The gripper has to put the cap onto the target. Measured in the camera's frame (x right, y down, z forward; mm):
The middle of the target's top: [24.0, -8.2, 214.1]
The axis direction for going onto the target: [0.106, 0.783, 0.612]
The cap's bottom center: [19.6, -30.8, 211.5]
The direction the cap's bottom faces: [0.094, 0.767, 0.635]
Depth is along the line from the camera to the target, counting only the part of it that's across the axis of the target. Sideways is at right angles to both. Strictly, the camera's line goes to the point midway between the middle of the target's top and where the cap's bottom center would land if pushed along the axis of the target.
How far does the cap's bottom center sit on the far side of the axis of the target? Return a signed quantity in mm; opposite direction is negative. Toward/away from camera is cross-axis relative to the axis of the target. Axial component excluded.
11.7
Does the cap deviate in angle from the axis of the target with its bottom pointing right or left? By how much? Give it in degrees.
1° left
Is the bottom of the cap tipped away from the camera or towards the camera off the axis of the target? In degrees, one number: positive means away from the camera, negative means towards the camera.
2
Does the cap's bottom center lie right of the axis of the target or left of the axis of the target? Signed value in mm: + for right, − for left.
-3.0
